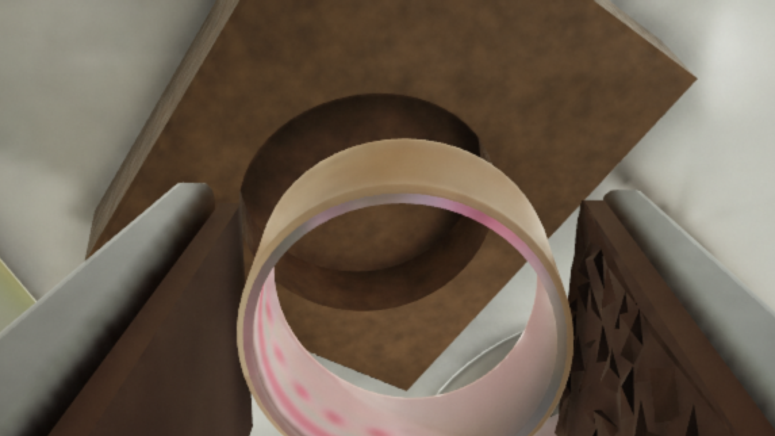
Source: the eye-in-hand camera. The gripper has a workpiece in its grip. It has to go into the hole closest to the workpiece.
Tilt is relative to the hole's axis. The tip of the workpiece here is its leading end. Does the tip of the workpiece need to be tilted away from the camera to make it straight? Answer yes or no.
no
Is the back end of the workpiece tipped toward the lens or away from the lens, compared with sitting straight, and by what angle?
Toward the lens, 18°
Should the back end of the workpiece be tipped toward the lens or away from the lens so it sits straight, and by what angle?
Away from the lens, 18°
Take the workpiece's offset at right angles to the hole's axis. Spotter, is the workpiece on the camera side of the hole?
Yes
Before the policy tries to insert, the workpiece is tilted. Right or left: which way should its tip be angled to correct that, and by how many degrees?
Left, 7 degrees
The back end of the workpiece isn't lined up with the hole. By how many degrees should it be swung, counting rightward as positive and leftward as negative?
+7°
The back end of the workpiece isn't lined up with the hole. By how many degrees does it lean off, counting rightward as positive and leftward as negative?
-7°
